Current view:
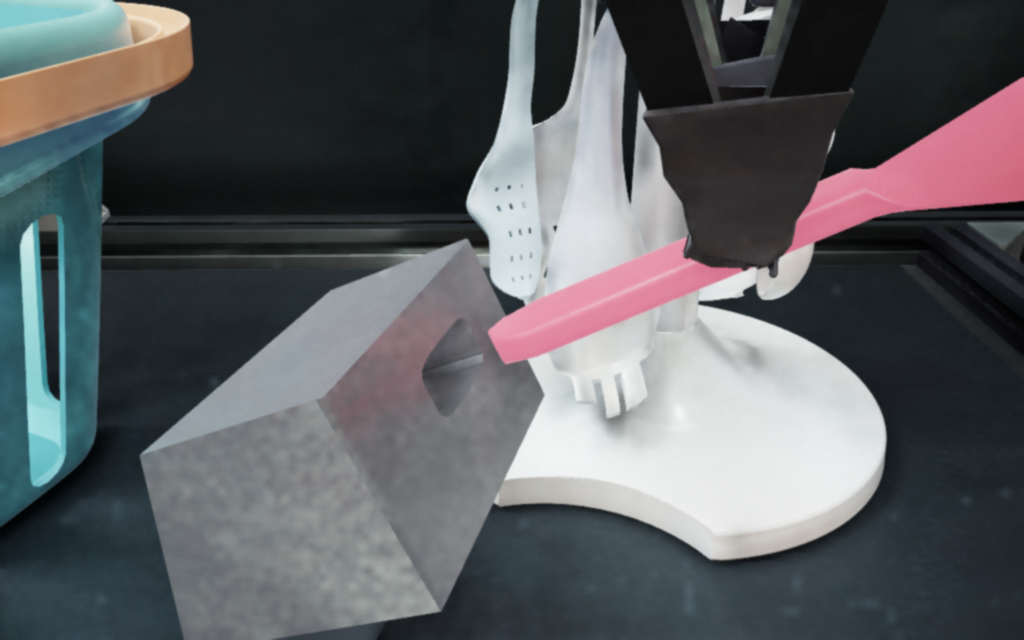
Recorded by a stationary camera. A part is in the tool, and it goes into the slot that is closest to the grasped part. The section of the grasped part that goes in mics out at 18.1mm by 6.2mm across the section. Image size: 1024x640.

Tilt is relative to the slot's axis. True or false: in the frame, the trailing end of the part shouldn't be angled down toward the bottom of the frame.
False
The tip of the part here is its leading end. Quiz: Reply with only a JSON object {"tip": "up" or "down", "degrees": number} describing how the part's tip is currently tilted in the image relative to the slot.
{"tip": "down", "degrees": 3}
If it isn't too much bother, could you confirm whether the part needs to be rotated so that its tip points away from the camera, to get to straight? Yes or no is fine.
Yes
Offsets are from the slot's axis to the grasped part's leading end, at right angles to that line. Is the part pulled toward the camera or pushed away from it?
pushed
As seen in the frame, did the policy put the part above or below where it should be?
Above
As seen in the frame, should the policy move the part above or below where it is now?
Below
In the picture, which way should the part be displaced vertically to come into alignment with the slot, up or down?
Down
